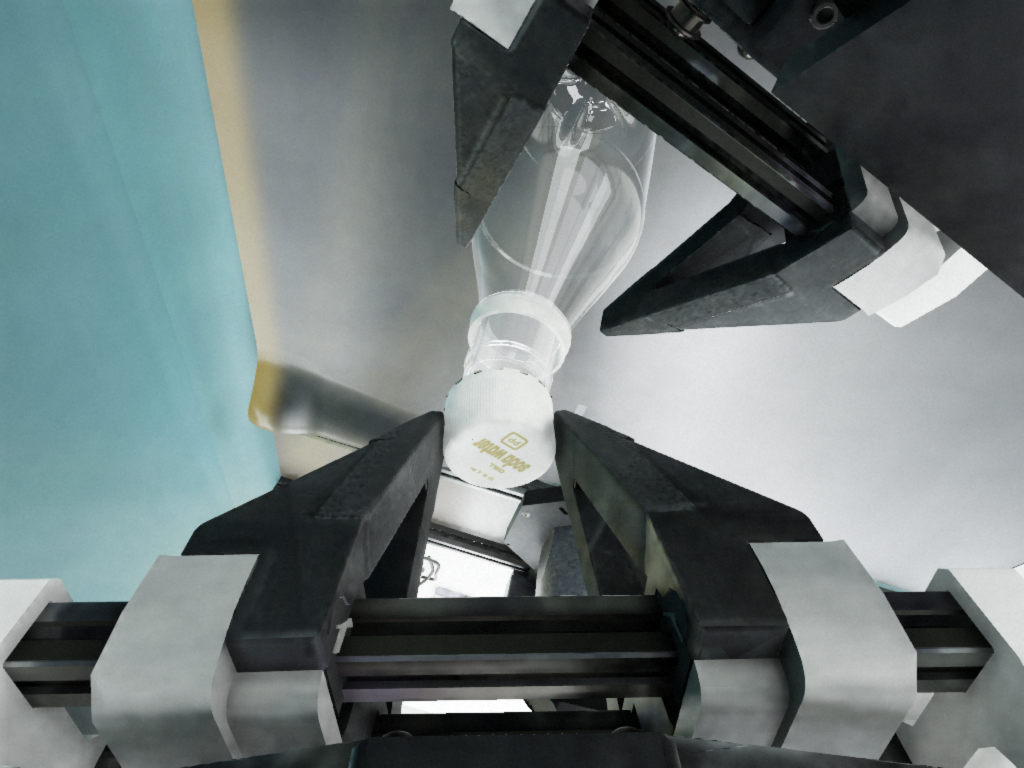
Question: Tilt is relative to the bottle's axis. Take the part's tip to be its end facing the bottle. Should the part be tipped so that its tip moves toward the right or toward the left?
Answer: Its tip should move toward the right.
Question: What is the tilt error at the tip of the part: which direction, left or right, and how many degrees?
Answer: Left, 13°
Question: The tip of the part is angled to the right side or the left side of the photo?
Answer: It is angled to the left side.
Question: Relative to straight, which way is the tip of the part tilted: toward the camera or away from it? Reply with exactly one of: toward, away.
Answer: away
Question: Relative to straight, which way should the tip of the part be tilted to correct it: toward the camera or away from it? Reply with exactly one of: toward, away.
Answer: toward
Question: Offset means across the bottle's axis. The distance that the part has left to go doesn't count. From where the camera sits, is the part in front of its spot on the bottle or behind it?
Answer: behind
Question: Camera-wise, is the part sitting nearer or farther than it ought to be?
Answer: farther
